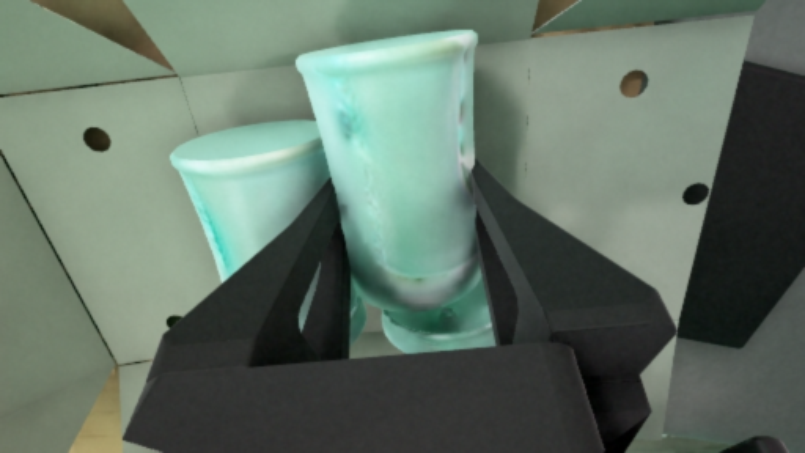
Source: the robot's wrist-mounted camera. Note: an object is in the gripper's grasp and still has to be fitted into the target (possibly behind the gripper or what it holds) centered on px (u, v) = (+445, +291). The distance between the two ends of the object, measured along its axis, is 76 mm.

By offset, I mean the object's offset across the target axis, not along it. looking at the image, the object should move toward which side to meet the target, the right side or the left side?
the right side
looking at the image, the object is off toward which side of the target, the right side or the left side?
the left side
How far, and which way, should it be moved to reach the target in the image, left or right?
9.9 mm right
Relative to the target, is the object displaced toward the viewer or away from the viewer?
Toward the viewer
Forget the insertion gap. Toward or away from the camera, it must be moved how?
Away from the camera
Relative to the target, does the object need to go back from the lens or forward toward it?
Back from the lens, 3.7 mm.
